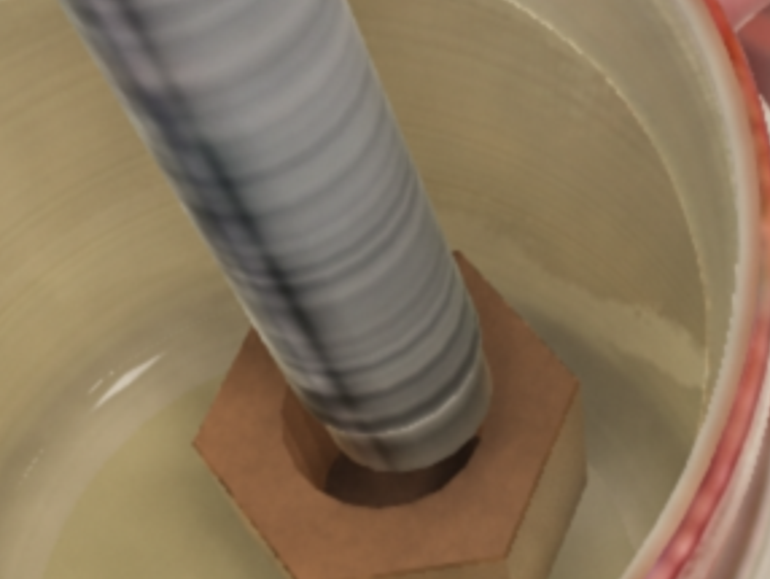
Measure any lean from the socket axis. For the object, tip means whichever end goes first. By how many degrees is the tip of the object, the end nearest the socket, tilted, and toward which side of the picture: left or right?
6° to the right

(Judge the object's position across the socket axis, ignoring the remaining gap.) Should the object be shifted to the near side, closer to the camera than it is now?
No

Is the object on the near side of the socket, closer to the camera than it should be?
Yes

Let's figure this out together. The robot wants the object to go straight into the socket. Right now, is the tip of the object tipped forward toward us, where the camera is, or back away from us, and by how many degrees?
Forward toward us, 12 degrees.

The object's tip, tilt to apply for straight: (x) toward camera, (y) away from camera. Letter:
y

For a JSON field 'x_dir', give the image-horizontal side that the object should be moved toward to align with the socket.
left

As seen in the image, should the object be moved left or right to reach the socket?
Left
